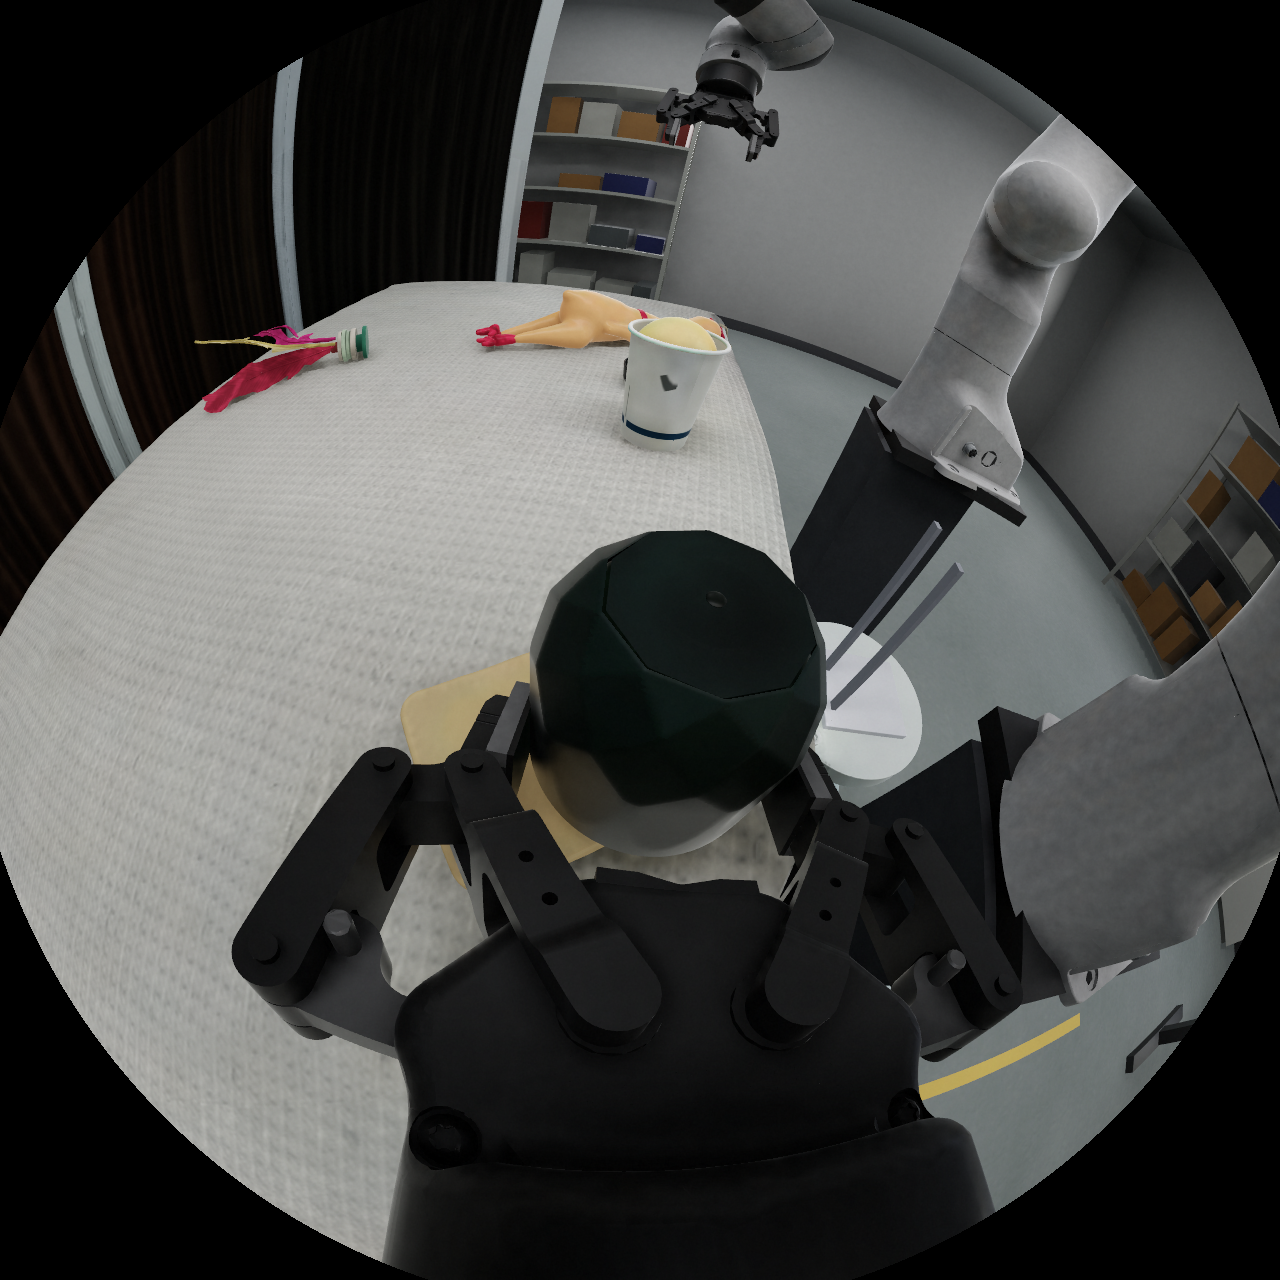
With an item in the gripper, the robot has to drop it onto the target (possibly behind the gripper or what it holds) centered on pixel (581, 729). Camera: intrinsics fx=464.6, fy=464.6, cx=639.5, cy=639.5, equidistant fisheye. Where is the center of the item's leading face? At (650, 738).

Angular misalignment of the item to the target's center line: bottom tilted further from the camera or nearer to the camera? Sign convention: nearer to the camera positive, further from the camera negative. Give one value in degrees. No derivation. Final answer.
0.7
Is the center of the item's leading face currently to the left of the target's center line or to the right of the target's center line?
Right
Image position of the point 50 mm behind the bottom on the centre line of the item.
(692, 645)
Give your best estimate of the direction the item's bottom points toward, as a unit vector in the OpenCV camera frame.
[-0.18, 0.60, 0.78]
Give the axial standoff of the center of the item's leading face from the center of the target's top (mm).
10 mm
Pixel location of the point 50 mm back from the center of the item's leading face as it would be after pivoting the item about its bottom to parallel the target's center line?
(693, 648)
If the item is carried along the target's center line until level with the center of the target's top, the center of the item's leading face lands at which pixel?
(644, 750)
